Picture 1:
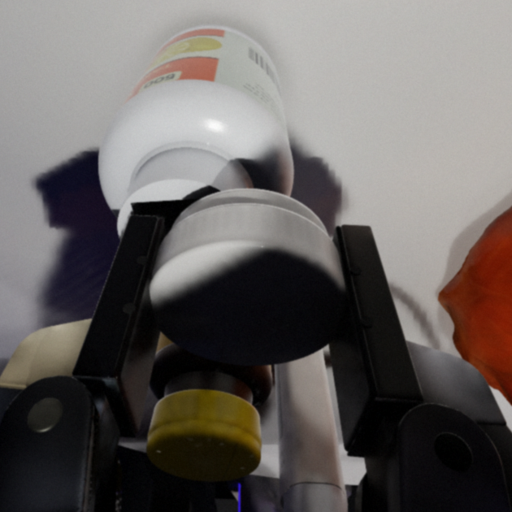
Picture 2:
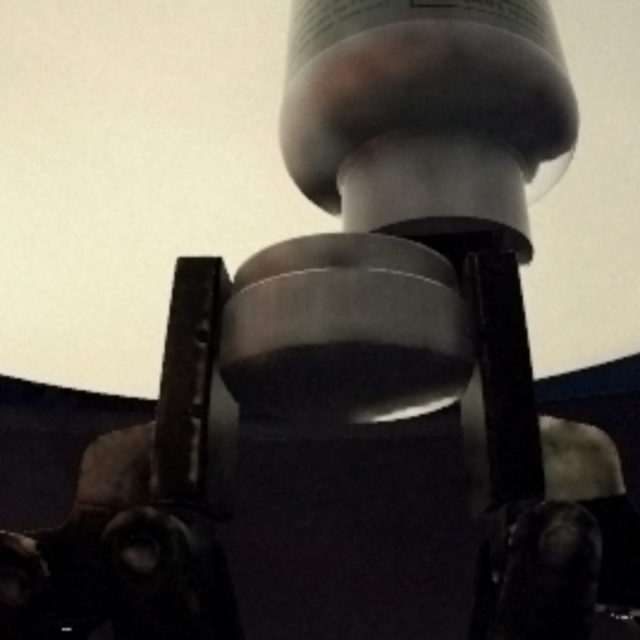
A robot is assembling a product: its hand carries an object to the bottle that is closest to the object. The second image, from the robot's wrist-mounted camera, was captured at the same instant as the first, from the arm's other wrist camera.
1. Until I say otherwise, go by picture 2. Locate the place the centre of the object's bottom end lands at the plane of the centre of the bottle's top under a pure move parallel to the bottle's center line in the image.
(345, 263)

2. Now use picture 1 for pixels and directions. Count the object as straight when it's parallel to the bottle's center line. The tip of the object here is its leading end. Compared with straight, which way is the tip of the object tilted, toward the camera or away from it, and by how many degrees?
Toward the camera, 3.4°

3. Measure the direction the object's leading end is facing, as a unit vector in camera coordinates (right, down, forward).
[0.08, -0.65, 0.76]

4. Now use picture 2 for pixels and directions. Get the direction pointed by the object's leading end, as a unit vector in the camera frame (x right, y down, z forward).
[-0.03, -0.82, 0.57]

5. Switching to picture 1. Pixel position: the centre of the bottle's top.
(183, 235)

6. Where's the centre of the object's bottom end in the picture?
(247, 252)

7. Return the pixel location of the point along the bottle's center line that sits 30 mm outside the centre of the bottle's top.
(161, 344)

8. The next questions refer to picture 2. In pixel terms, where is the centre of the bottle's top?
(438, 263)

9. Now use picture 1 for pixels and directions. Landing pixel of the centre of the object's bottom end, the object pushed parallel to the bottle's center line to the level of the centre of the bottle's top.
(248, 238)

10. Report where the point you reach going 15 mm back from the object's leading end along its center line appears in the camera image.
(245, 307)

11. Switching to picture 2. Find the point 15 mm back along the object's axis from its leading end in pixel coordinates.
(346, 378)

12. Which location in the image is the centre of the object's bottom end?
(345, 290)

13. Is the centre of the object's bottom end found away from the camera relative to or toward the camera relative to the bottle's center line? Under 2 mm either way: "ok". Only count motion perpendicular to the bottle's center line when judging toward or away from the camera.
ok
